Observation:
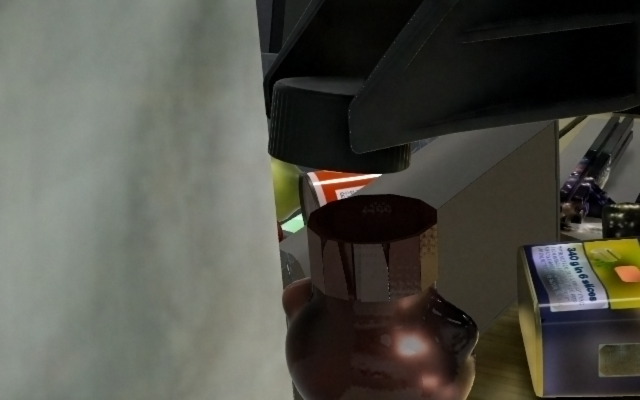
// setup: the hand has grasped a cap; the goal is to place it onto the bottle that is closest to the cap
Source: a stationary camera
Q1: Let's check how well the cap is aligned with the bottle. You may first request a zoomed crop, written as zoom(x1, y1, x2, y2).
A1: zoom(230, 0, 520, 290)
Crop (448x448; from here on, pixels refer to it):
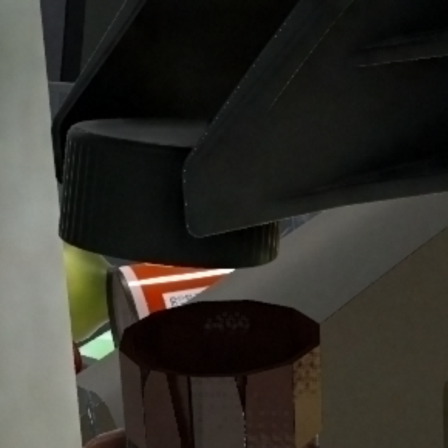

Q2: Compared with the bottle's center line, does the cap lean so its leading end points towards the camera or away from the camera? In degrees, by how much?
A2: 6.5° towards

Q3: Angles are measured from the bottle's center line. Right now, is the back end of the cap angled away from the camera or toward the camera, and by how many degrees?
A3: Away from the camera, 6.5 degrees

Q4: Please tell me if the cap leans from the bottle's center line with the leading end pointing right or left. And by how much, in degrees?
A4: 8.9° left

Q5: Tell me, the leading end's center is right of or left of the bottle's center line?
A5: Left

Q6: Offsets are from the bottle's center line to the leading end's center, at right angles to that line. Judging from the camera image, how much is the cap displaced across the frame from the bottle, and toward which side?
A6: 8.1 mm toward the left

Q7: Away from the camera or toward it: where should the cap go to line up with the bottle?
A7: Toward it

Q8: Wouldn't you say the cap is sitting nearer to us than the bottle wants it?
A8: No

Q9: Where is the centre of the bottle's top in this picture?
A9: (220, 336)

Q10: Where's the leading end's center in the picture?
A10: (166, 246)

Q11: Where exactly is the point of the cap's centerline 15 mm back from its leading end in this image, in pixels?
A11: (174, 161)

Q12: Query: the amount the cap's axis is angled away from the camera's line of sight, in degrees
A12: 77.7

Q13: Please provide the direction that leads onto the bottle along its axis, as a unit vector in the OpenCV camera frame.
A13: [0.07, 0.93, 0.36]

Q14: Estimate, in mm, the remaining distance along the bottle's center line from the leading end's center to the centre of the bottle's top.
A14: 10.7 mm

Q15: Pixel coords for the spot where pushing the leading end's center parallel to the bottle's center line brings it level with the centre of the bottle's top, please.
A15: (170, 304)
